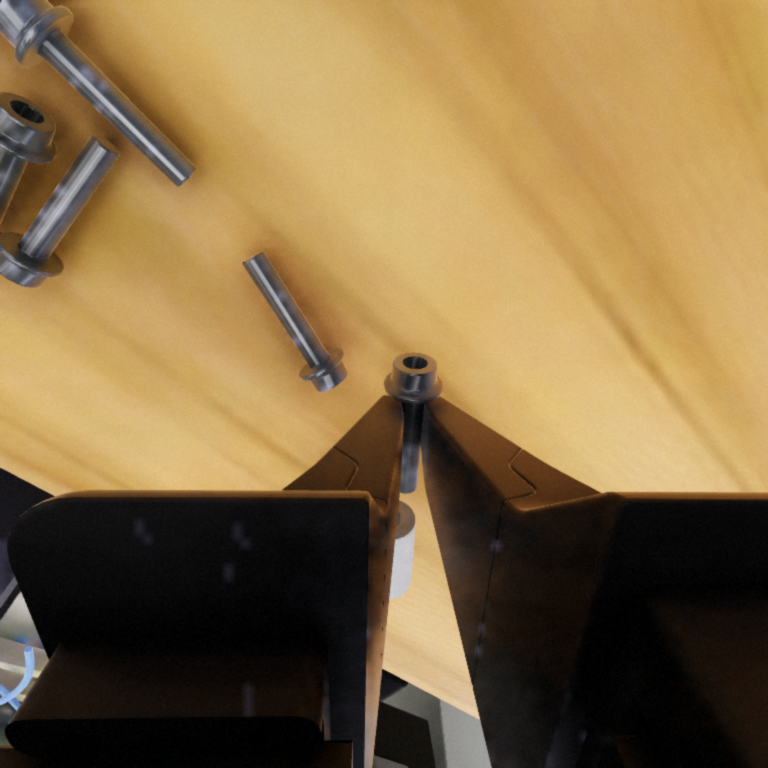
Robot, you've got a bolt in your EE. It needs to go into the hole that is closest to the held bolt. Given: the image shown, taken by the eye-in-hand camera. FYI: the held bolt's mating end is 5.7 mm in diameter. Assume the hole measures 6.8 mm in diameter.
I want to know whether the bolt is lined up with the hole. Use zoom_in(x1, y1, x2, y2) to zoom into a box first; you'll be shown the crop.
zoom_in(340, 380, 510, 550)
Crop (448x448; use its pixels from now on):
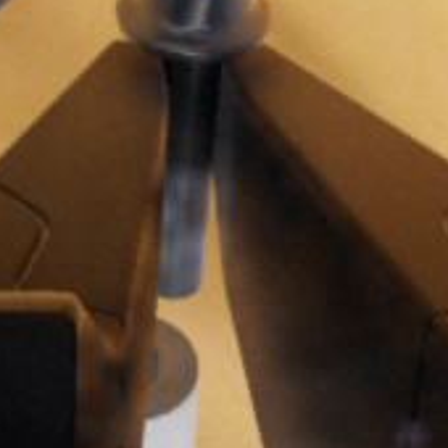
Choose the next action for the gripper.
Move the bolt 4 mm to the left and 2 mm nearer to the camera. Then slide it straight in.
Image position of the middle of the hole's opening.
(128,364)
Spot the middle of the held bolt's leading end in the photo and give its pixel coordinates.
(172,280)
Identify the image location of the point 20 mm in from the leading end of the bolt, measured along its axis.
(185,115)
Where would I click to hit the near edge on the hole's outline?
(126,391)
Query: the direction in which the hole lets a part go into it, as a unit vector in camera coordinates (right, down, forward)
[-0.02, 0.84, 0.54]
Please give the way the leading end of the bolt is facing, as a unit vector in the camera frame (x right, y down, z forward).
[-0.03, 0.84, 0.54]
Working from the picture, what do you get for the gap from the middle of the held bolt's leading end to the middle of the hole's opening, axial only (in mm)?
10 mm
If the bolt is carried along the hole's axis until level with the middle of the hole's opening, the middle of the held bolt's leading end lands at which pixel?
(168,352)
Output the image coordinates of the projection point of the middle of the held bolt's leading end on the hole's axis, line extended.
(130,291)
